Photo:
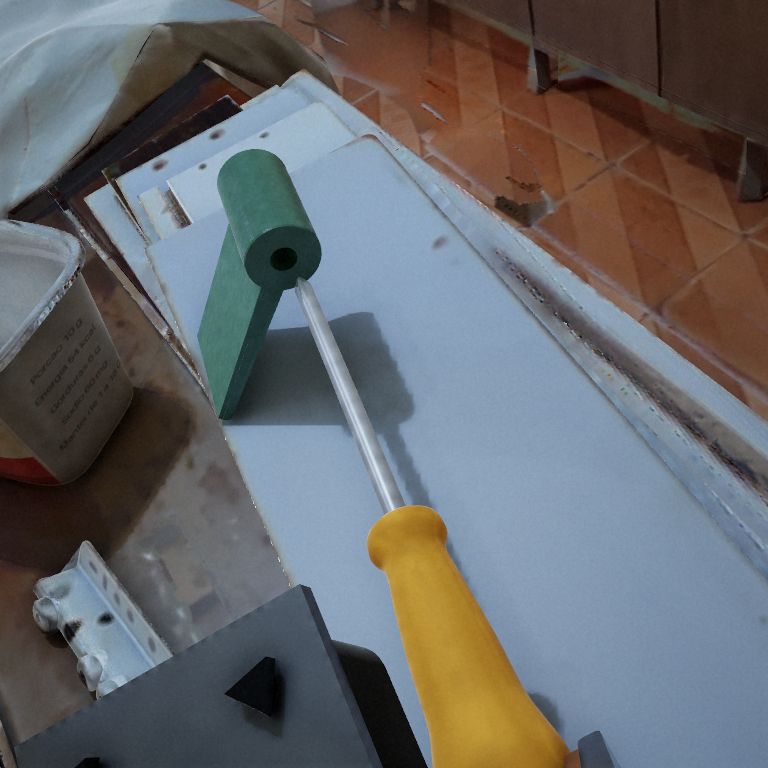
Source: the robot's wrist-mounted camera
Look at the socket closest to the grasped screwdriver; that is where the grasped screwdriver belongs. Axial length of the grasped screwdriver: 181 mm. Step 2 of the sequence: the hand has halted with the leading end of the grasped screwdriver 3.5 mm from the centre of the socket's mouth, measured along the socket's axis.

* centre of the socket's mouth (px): x=283, y=259
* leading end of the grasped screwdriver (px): x=298, y=277
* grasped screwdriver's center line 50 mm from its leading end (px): x=349, y=400
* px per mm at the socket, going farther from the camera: 2.9
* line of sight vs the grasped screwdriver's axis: 38 degrees
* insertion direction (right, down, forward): [-0.31, -0.67, 0.67]
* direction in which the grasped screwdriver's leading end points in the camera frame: [-0.31, -0.66, 0.68]
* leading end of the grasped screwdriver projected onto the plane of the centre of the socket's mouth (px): x=295, y=269
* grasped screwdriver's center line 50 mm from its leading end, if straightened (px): x=349, y=402
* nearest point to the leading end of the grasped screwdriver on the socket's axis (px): x=286, y=266

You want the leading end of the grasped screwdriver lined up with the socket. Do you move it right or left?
left

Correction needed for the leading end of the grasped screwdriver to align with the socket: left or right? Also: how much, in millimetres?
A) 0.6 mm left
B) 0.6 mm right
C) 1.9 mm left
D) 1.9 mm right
C

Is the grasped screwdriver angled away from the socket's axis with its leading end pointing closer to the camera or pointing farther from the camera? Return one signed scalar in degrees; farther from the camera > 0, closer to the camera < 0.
+1

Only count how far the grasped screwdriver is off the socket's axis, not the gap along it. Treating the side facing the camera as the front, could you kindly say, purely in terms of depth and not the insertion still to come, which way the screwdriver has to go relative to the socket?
Toward the front
